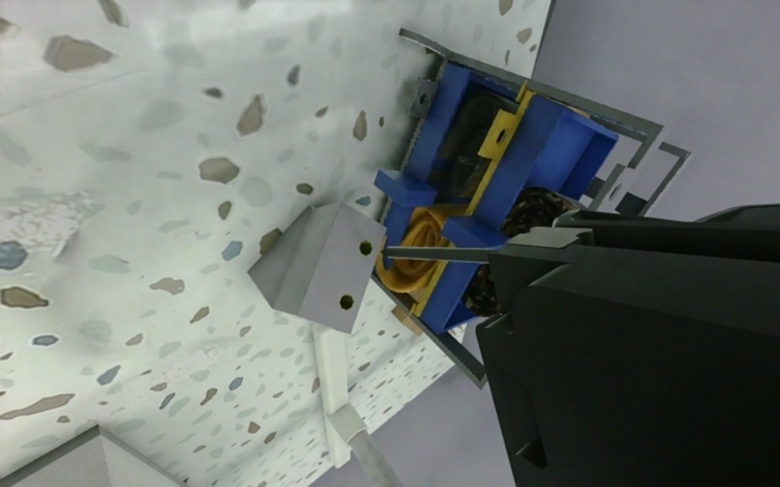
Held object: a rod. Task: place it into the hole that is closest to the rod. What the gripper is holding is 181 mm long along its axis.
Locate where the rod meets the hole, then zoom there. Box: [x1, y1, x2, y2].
[330, 210, 430, 310]
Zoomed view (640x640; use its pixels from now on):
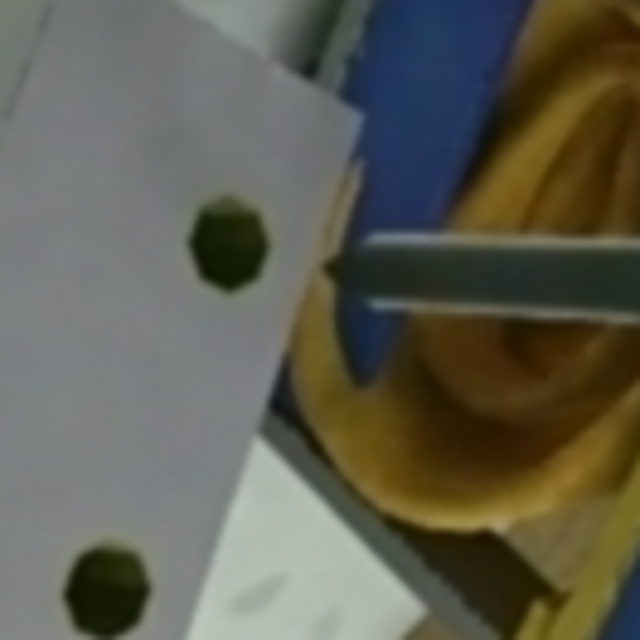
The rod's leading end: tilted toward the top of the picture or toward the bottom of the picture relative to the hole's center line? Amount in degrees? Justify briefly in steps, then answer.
Leading end at (328, 268)
30 mm back along its center line: (540, 277)
If it were straight, that would be at (533, 257)
The difference has a component of 20.1 px toward the bottom of the picture
At about 11.89 px/mm, that's 20.1 / 11.89 = 1.7 mm
Its back end leans asin(1.7 / 30) = 3° that way, so its leading end points toward the top of the picture
Final answer: up, 3 degrees
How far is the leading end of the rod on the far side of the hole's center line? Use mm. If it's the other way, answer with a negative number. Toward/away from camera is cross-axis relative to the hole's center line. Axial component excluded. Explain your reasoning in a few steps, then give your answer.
Leading end at (328, 268), hole at (229, 244)
Gap along the axis ≈ 12.6 mm
Pushed straight in, it lands at (255, 273)
Its miss has a component of 24.0 px to the far side
Scale that way ≈ 8.46 px/mm
Offset = 24.0 / 8.46 = 2.8 mm
Final answer: 2.8
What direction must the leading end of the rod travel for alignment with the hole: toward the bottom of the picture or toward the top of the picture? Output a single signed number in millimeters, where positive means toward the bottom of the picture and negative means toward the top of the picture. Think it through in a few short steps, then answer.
Leading end at (328, 268), hole at (229, 244)
Gap along the axis ≈ 12.6 mm
Pushed straight in, it lands at (255, 273)
Its miss has a component of 30.4 px toward the bottom of the picture
Scale that way ≈ 10.17 px/mm
Offset = 30.4 / 10.17 = 3.0 mm
Final answer: -3.0
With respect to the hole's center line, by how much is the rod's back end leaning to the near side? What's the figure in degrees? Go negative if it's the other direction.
-1
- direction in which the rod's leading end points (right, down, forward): [-0.62, 0.00, 0.79]
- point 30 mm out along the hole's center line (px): (414, 230)
